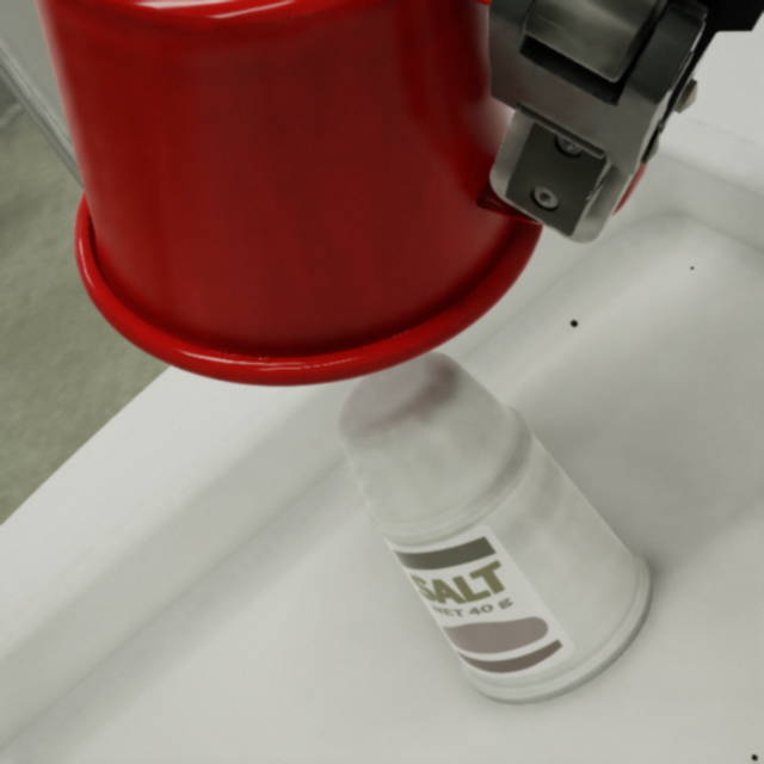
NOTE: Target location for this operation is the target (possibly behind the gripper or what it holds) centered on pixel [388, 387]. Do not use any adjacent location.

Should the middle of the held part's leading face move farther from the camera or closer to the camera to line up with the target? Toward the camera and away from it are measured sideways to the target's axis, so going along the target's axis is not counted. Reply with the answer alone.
closer

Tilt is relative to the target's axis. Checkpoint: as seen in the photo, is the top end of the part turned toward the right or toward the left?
right

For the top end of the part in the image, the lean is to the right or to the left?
right

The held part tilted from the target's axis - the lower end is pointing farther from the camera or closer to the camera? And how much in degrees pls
21° farther

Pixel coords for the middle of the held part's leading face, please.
(311, 216)

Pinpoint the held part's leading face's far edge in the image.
(244, 79)

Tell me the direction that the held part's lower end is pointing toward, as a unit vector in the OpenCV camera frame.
[0.11, 0.67, 0.74]

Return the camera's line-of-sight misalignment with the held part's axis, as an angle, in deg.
47

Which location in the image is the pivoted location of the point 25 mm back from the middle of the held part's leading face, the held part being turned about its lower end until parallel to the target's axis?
(243, 117)

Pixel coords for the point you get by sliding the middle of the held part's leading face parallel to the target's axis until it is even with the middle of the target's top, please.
(401, 347)
